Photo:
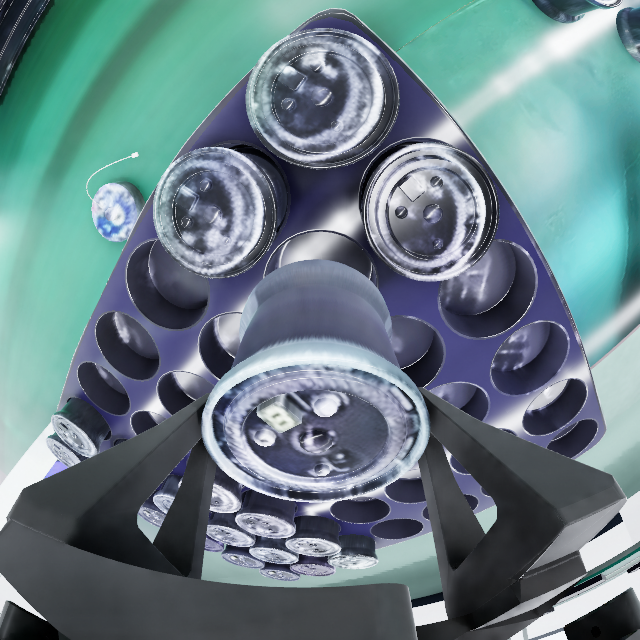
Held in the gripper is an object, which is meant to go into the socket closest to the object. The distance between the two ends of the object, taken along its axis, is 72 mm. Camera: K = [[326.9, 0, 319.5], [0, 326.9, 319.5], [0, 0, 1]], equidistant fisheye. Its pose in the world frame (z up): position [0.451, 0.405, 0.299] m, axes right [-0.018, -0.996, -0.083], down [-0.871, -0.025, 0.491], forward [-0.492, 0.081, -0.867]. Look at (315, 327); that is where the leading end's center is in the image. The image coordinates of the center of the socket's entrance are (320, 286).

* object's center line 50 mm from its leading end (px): (315, 400)
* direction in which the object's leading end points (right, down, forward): [-0.01, -0.50, 0.86]
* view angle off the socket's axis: 24 degrees
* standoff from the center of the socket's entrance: 59 mm
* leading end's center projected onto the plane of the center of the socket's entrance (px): (324, 280)

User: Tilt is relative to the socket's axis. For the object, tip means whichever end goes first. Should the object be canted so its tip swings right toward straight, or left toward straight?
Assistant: Right

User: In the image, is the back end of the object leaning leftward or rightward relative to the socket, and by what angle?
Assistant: Rightward, 5°

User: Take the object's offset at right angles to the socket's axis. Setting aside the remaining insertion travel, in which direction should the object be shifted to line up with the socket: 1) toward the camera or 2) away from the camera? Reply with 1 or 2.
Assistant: 2

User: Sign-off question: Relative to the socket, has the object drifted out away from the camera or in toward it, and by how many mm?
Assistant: In toward the camera, 5 mm

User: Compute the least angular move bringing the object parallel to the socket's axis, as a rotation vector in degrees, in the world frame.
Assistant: [-5, 1, 0]

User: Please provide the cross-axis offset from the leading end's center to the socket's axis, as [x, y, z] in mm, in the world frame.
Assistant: [-4.2, 2.6, 0.0]

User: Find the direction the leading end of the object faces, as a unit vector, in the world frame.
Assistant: [0.01, 0.09, -1.00]

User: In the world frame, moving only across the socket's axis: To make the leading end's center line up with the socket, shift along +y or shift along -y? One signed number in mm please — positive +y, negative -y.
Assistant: 3
